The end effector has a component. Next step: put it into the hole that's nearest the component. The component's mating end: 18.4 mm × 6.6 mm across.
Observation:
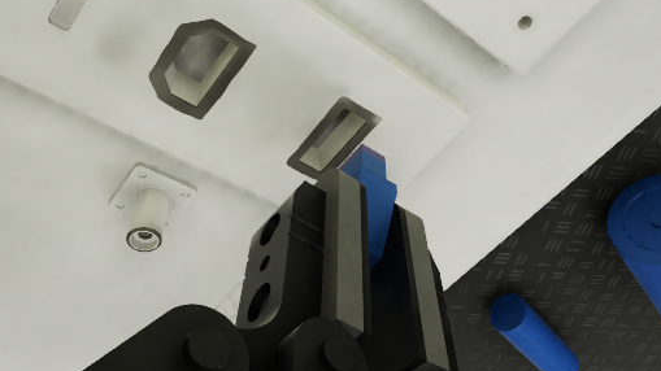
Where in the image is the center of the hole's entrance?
(332, 141)

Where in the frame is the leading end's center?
(349, 175)

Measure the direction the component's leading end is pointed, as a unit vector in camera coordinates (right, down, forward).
[-0.01, -0.62, 0.78]

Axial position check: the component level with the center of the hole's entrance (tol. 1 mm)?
no

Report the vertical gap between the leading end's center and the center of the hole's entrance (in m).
0.0145 m

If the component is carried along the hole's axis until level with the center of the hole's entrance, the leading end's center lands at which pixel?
(341, 138)

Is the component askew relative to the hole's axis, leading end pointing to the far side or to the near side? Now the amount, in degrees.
near side, 1.1°

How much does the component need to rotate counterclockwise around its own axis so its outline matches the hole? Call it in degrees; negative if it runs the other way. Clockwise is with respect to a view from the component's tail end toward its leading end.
-2.2

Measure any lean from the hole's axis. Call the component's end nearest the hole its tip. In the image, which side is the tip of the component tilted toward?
Right

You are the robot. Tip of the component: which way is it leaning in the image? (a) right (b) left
a

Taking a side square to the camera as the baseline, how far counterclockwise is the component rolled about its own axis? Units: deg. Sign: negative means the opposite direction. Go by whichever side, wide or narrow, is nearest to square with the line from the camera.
-35.7

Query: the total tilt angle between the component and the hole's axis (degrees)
8.3°
